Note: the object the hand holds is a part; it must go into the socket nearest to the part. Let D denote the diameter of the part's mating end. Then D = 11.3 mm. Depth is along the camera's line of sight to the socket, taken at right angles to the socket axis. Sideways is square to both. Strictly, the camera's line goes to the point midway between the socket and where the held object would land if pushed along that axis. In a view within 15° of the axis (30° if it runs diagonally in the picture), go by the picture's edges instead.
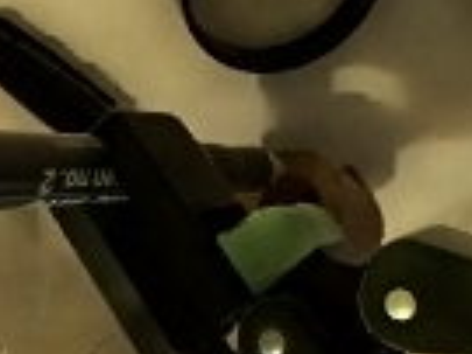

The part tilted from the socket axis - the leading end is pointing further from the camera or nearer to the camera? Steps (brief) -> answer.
Leading end at (281, 169)
50 mm back along its center line: (190, 170)
If it were straight, that would be at (191, 115)
The difference has a component of 22.5 px nearer to the camera
At about 4.18 px/mm, that's 22.5 / 4.18 = 5.4 mm
Its back end leans asin(5.4 / 50) = 6° that way, so its leading end points further from the camera
=> further
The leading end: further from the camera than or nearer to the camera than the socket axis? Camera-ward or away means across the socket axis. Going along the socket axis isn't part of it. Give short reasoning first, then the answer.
Leading end at (281, 169), socket at (288, 205)
Gap along the axis ≈ 3.2 mm
Pushed straight in, it lands at (285, 171)
Its miss has a component of 18.7 px further from the camera
Scale that way ≈ 3.47 px/mm
Offset = 18.7 / 3.47 = 5.4 mm
=> further
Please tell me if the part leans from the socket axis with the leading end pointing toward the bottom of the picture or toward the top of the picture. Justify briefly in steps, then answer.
Leading end at (281, 169)
50 mm back along its center line: (190, 170)
If it were straight, that would be at (191, 115)
The difference has a component of 48.7 px toward the bottom of the picture
At about 4.96 px/mm, that's 48.7 / 4.96 = 9.8 mm
Its back end leans asin(9.8 / 50) = 11° that way, so its leading end points toward the top of the picture
=> up
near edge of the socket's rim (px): (315, 220)
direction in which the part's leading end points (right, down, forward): [0.38, 0.07, 0.92]
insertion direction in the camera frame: [0.38, 0.29, 0.88]
